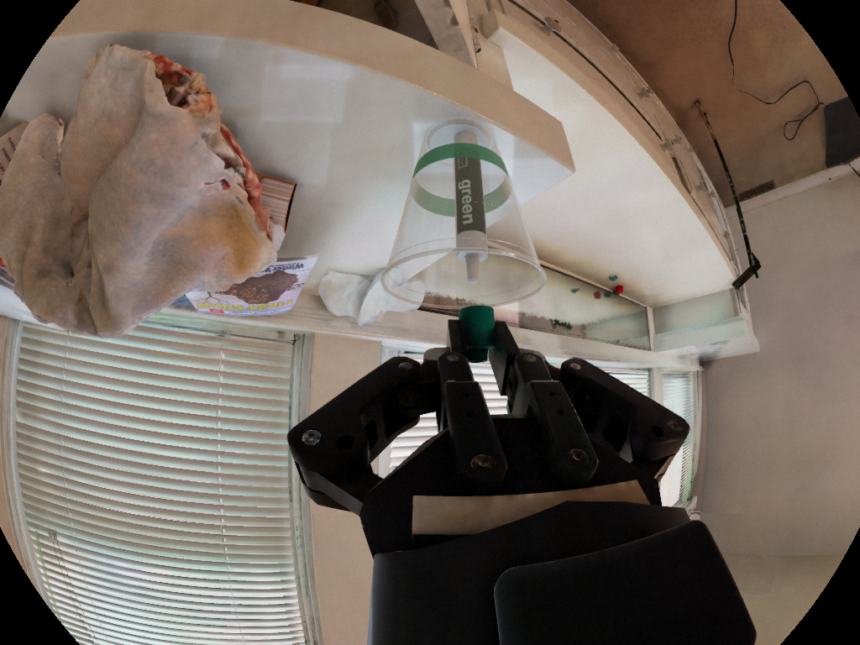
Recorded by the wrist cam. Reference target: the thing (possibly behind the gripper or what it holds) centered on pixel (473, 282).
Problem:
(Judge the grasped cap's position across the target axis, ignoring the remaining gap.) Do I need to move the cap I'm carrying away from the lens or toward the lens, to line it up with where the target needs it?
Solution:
I need to move it away from the lens.
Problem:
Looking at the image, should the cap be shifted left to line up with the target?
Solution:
Yes
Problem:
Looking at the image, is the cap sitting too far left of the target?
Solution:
No
